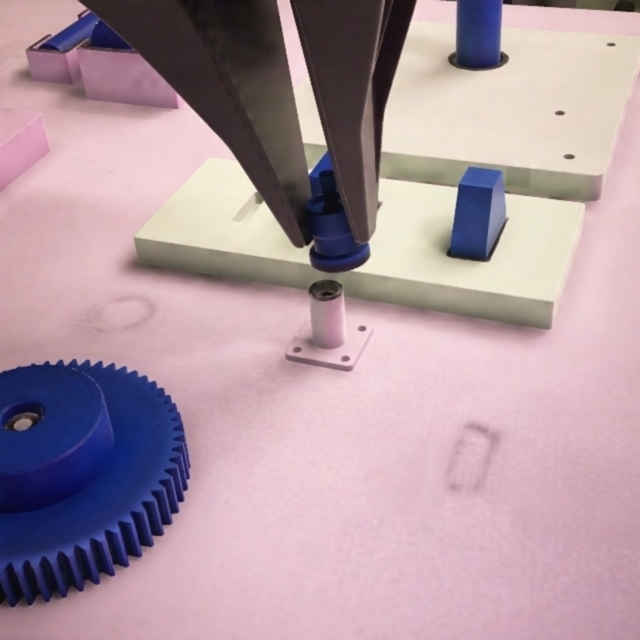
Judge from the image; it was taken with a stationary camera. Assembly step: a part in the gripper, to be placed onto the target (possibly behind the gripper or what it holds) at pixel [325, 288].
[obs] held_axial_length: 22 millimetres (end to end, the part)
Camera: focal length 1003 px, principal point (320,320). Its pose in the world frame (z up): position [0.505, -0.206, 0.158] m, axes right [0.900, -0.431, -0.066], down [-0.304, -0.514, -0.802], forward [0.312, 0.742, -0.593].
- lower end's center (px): (340,259)
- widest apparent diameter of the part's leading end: 61 px
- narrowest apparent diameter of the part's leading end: 26 px
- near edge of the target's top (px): (326,299)
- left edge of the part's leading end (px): (310,264)
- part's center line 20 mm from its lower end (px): (327,180)
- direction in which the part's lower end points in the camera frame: [0.16, 0.86, 0.48]
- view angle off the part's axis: 65°
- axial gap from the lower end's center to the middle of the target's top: 6 mm
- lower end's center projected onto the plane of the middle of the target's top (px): (342,282)
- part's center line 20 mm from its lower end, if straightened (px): (336,184)
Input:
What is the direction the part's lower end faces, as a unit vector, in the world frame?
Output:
[0.03, -0.16, -0.99]
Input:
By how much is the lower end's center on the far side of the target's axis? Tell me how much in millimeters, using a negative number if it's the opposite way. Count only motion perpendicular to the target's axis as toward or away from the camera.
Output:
2
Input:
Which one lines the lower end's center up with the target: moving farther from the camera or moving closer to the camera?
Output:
closer
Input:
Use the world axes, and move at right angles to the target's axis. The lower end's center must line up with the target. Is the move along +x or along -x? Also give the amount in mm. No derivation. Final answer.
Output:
-x, 5 mm
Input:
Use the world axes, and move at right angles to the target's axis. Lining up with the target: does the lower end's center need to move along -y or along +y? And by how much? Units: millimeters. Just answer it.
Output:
0 mm
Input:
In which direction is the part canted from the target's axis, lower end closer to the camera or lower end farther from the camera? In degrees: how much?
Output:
closer, 8°
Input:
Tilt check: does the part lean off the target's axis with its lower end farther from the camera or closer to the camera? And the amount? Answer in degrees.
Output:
closer, 8°
